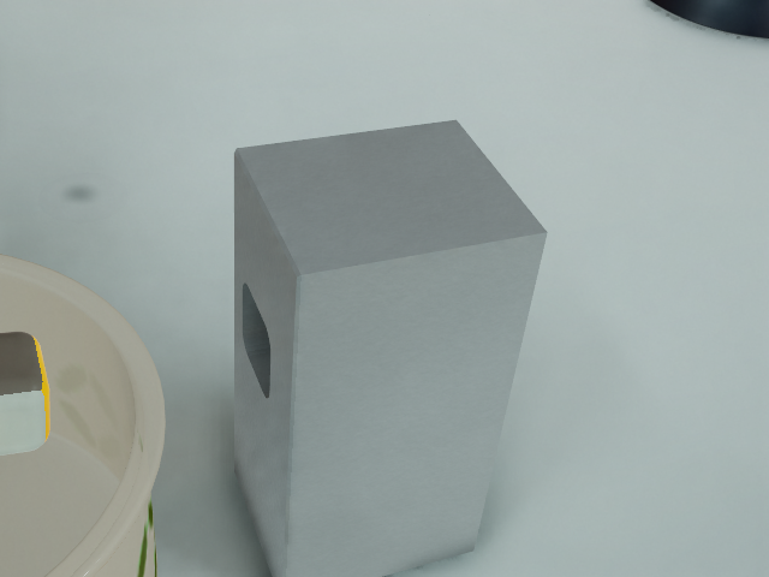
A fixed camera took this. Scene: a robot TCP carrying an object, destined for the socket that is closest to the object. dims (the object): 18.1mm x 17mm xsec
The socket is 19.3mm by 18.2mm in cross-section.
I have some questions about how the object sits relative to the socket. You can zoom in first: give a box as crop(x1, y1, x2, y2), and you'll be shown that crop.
crop(0, 140, 400, 540)
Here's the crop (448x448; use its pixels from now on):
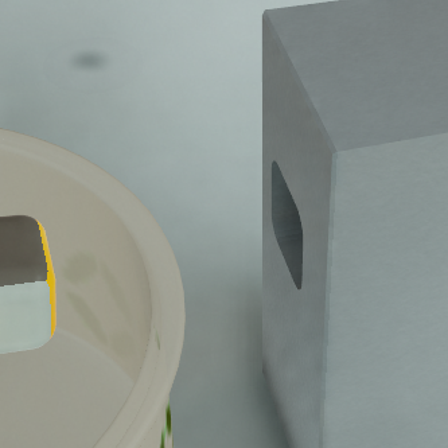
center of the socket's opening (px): (286, 225)
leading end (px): (51, 278)
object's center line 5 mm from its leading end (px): (18, 282)
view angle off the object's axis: 84.6°
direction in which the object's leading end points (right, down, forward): [0.91, -0.09, 0.40]
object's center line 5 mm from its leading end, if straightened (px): (18, 284)
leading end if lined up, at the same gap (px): (49, 270)
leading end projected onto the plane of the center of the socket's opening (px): (290, 231)
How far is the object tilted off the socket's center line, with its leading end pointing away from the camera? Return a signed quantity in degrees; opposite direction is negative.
+4.1
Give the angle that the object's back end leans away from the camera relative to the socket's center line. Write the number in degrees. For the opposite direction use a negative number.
-4.1
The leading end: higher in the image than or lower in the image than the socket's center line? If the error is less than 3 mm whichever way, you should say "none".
none
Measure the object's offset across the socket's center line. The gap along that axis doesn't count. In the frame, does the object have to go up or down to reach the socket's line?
It has to go up in the frame.
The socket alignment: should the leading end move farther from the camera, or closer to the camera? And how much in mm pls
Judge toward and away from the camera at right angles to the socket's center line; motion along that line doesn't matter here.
2.3 mm farther
